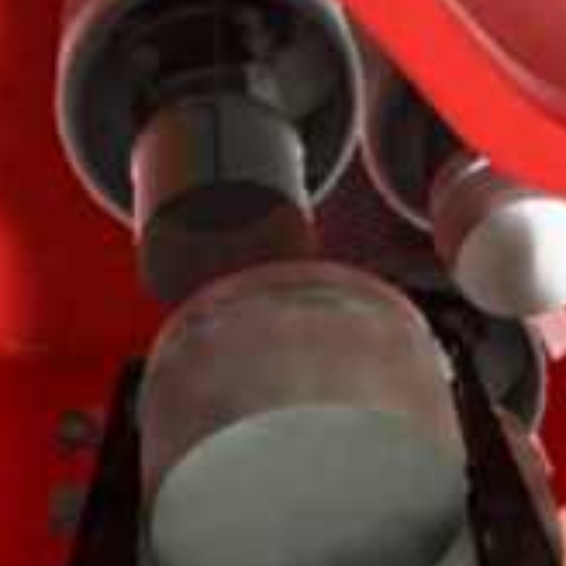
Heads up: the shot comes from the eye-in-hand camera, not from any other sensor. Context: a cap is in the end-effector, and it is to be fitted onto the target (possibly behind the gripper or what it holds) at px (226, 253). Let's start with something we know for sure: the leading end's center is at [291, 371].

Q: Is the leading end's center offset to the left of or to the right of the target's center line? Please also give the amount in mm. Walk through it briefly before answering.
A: Leading end at [291, 371], target at [226, 253]
Gap along the axis ≈ 23.5 mm
Pushed straight on, it lands at [268, 213]
Its miss has a component of 46.4 px to the right
Scale that way ≈ 8.89 px/mm
Offset = 46.4 / 8.89 = 5.2 mm
=> Right, 5.2 mm
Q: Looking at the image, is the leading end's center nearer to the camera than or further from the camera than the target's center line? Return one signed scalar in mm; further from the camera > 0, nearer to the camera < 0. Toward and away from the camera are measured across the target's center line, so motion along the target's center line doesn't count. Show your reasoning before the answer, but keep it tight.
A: Leading end at [291, 371], target at [226, 253]
Gap along the axis ≈ 23.5 mm
Pushed straight on, it lands at [268, 213]
Its miss has a component of 34.1 px nearer to the camera
Scale that way ≈ 7.0 px/mm
Offset = 34.1 / 7.0 = 4.9 mm
=> -4.9
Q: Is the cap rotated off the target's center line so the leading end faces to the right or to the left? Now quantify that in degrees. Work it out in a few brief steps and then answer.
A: Leading end at [291, 371]
10 mm back along its center line: [302, 457]
If it were straight, that would be at [303, 456]
The difference has a component of 1.3 px to the left
At about 11.46 px/mm, that's 1.3 / 11.46 = 0.1 mm
Its rear end leans asin(0.1 / 10) = 1° that way, so its leading end points to the right
=> Right, 1°
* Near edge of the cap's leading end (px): [280, 258]
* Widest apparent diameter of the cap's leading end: 292 px
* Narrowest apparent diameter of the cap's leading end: 213 px
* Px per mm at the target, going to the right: 8.8
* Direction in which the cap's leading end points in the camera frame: [-0.08, -0.46, 0.89]
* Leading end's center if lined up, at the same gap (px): [241, 415]
